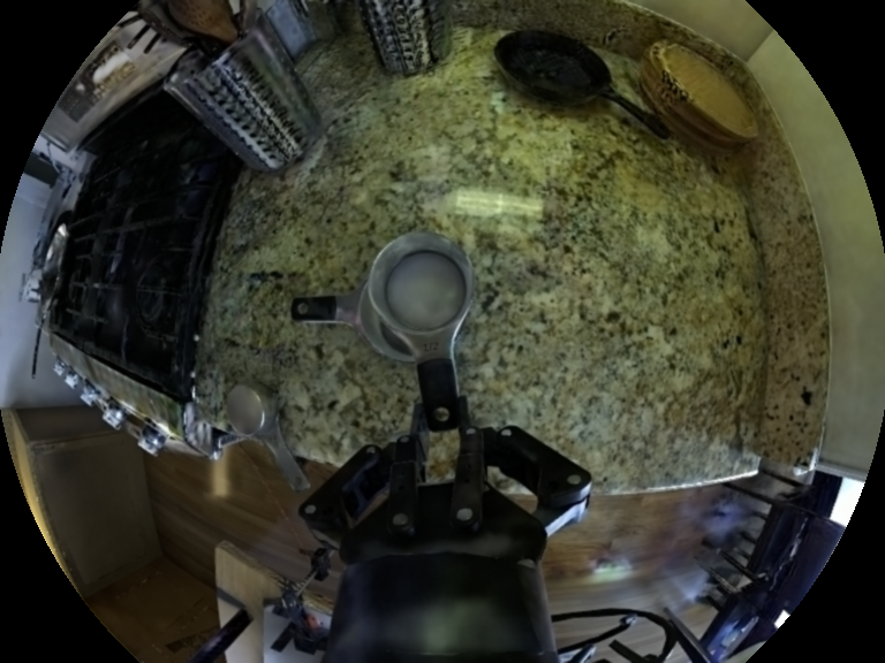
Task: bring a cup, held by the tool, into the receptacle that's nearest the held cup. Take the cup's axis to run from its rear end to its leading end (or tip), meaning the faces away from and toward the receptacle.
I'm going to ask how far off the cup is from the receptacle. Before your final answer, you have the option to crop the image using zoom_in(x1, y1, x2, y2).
zoom_in(330, 150, 590, 410)
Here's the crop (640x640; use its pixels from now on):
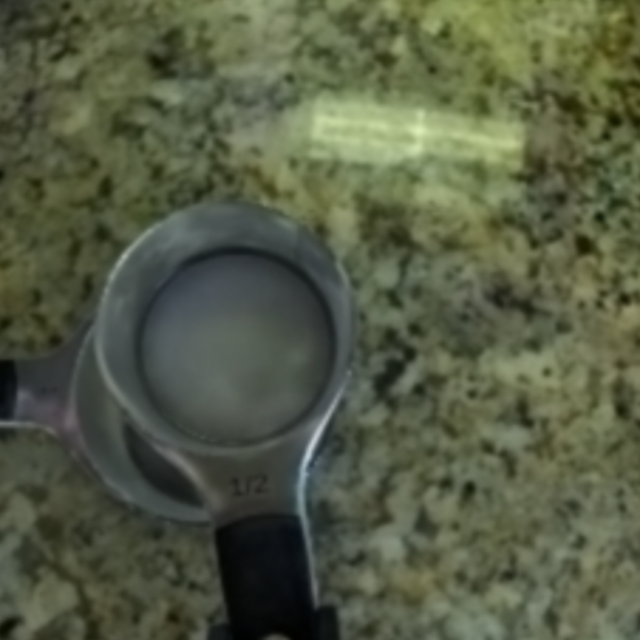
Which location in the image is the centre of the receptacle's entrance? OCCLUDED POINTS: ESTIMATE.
(199, 388)
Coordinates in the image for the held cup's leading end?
(235, 345)
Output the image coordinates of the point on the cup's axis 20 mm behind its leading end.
(228, 335)
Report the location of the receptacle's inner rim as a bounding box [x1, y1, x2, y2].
[73, 261, 332, 522]
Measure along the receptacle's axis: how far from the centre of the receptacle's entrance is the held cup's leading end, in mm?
Unclear when looking along the axis: roughly 0 to 22 mm. A look from the side would settle it.
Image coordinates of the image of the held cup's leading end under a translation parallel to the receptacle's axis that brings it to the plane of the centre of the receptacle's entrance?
(236, 348)
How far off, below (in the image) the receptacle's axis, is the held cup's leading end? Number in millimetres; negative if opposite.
-12.7
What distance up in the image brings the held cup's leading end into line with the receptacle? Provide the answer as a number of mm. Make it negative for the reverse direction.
-12.7
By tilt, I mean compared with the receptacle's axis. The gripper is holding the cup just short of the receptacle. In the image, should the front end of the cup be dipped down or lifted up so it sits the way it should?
down
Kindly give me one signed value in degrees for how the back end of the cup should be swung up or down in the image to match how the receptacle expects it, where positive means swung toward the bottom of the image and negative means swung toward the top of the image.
-3°
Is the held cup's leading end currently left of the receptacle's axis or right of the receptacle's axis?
Right
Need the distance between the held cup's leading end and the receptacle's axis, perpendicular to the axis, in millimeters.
17.2
